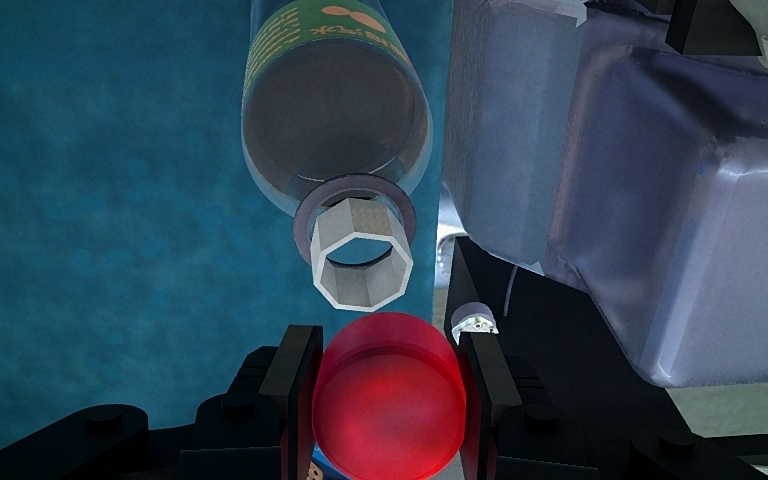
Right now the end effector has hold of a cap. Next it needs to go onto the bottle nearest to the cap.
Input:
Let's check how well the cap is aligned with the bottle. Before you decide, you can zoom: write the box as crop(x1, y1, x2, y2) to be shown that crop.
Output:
crop(240, 120, 600, 480)
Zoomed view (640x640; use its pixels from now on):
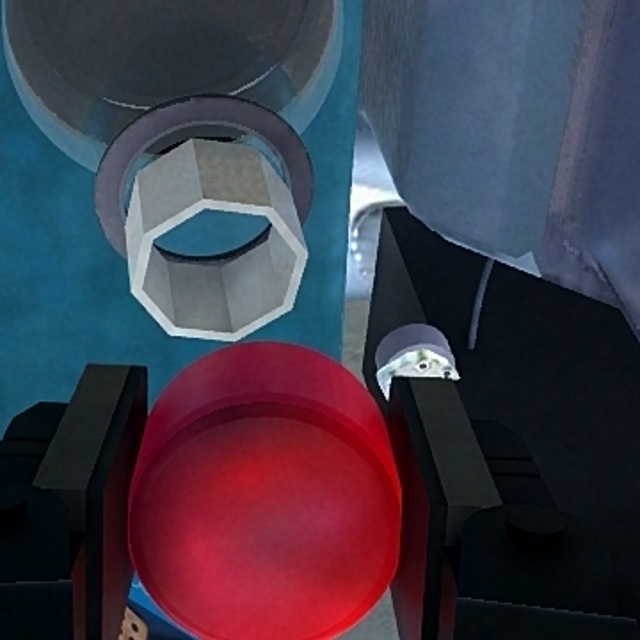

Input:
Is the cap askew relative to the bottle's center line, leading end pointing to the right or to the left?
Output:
Right

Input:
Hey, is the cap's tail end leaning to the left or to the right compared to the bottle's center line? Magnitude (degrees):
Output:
4° left

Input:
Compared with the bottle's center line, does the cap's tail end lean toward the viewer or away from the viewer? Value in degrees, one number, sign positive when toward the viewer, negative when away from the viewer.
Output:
22

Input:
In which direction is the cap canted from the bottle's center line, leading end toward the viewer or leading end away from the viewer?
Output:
Away

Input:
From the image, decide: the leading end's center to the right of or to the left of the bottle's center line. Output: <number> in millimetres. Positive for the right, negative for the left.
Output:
1.2

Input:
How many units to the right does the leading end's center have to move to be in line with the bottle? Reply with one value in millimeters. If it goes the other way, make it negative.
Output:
-1.2

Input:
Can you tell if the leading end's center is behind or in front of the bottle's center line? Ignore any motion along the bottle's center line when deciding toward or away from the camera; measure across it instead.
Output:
Behind

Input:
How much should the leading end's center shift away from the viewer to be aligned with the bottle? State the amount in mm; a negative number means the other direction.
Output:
-5.5
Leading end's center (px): (265, 460)
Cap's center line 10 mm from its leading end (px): (265, 496)
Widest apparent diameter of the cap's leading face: 251 px
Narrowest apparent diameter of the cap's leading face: 234 px
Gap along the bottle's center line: 31.2 mm
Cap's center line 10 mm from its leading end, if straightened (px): (277, 523)
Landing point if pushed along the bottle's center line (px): (234, 302)
